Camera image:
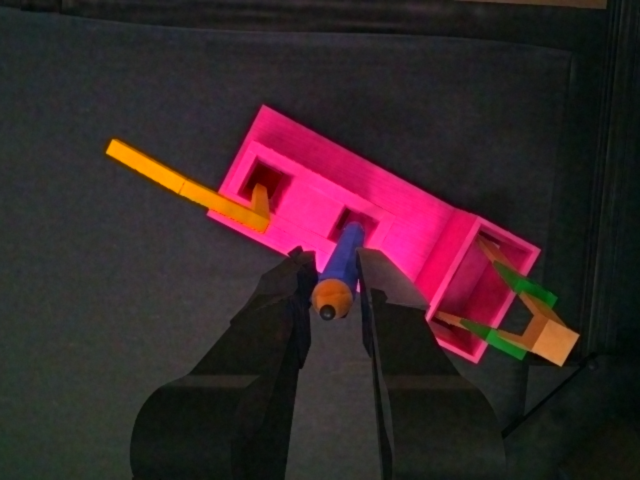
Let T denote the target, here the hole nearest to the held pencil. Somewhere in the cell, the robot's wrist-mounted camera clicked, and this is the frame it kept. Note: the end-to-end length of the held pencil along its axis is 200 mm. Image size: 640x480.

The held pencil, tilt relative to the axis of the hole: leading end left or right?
right
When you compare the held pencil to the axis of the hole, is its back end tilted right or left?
left
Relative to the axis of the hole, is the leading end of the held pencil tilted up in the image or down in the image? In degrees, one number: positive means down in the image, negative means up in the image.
2
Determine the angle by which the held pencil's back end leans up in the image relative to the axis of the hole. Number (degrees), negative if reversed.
2
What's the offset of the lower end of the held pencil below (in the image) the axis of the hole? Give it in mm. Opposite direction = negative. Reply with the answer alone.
0
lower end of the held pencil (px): (354,231)
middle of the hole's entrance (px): (353,230)
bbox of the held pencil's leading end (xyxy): [344, 221, 364, 241]
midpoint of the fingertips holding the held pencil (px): (337,254)
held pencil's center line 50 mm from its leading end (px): (351,241)
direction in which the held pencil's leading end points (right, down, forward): [0.08, -0.10, 0.99]
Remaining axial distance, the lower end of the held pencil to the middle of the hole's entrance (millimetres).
Hard to tell when looking along the axis: probably 0 to 22 mm. A side view would settle it.
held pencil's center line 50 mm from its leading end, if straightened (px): (370,246)
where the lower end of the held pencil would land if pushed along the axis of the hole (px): (353,230)
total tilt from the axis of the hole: 10°
